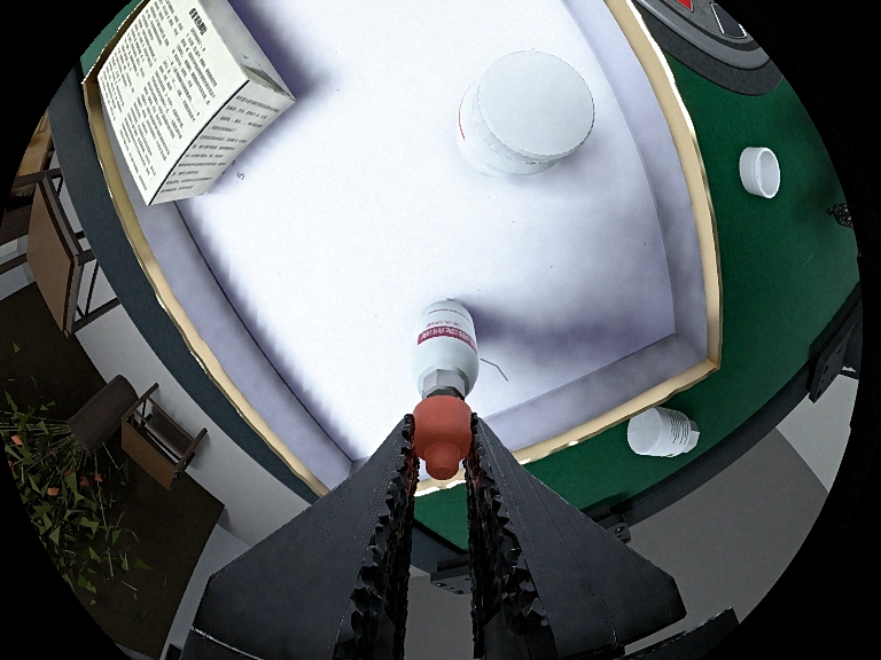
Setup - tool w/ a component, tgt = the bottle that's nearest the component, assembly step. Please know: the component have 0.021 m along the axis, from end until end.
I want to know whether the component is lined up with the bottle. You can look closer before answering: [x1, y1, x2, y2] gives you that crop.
[350, 350, 510, 510]
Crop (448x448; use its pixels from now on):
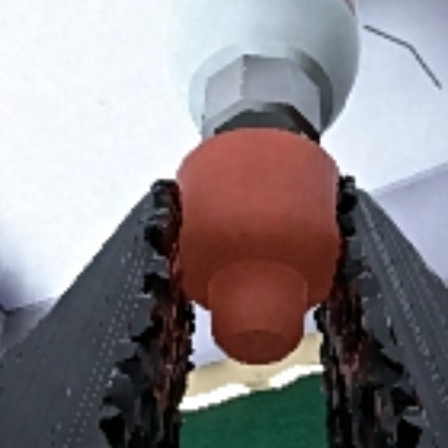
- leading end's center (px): (258, 187)
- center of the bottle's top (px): (259, 149)
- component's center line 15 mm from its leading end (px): (258, 297)
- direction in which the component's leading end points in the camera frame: [0.01, -0.52, 0.85]
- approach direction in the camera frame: [0.01, -0.44, 0.90]
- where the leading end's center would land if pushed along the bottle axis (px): (258, 163)
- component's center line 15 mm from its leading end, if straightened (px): (257, 288)
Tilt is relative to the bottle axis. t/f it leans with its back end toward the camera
false
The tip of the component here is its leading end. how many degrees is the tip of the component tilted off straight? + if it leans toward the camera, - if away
+5.7°
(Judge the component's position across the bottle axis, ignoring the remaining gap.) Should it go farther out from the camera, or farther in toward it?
Farther in toward the camera, 2 mm.
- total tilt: 5.7°
